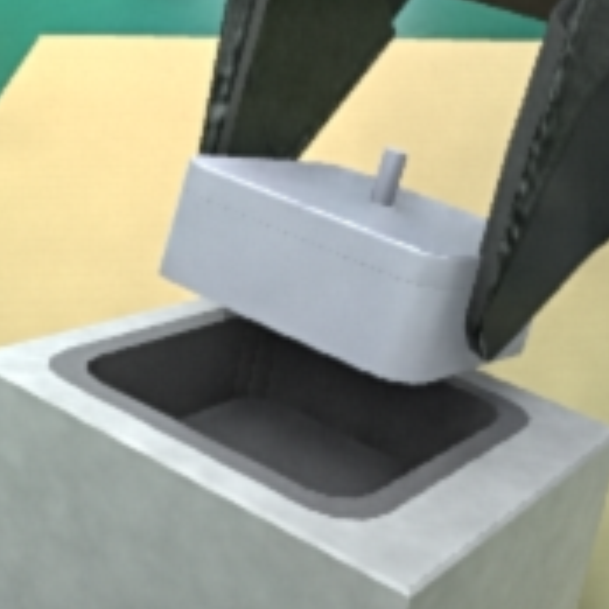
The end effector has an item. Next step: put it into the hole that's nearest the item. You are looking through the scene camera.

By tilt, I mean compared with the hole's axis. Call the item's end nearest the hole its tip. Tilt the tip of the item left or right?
Right
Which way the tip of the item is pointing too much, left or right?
It points too much to the left.
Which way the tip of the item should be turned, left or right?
It should be turned to the right.
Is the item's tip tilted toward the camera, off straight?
Yes.
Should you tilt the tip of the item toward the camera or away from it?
away
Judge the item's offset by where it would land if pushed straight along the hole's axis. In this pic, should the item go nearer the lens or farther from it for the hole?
Nearer
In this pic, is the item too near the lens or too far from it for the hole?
Too far
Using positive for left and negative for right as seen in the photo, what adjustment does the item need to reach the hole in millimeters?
+5.0 mm
